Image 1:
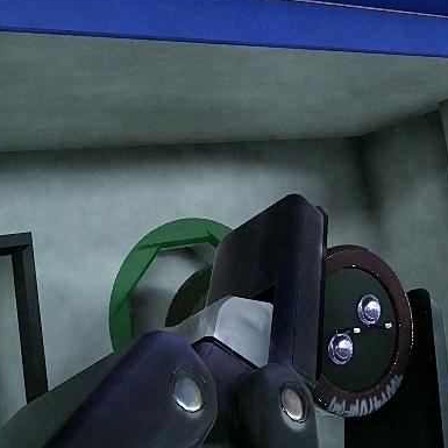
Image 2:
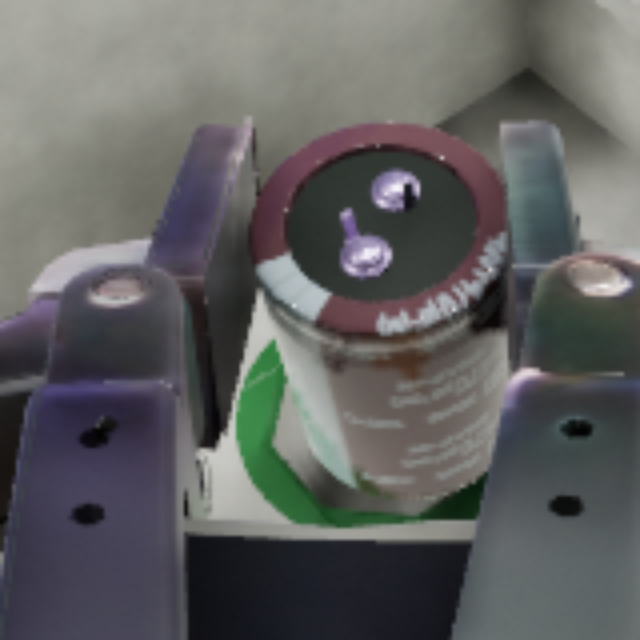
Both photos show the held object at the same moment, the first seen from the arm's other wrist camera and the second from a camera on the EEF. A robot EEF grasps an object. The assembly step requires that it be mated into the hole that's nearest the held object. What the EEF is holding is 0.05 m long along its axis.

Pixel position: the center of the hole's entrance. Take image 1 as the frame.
x=198, y=312
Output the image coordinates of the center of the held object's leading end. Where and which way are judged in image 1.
x=222, y=331
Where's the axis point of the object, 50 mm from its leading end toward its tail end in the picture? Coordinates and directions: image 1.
x=371, y=328
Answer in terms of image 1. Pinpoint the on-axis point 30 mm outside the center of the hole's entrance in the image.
x=275, y=302
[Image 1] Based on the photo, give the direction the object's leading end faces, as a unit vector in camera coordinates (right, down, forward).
[-0.65, 0.22, 0.73]
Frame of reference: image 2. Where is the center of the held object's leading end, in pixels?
x=410, y=407
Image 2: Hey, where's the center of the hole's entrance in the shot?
x=384, y=412
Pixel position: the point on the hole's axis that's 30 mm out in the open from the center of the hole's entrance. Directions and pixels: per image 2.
x=363, y=297
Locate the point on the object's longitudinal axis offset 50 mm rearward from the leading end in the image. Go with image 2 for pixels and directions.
x=377, y=199
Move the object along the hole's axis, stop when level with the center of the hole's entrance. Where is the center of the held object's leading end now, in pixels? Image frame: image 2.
x=414, y=429
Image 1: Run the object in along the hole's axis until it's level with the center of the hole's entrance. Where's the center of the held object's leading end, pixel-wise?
x=206, y=333
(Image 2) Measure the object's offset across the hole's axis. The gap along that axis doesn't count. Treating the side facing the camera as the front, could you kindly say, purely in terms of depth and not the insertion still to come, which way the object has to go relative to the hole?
Toward the back
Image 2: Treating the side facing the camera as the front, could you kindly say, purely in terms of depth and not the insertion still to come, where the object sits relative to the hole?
In front of it
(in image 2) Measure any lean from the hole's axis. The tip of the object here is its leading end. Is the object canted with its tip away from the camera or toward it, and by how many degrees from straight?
Tip away from the camera, 2°
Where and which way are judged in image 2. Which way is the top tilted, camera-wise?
Toward the camera.
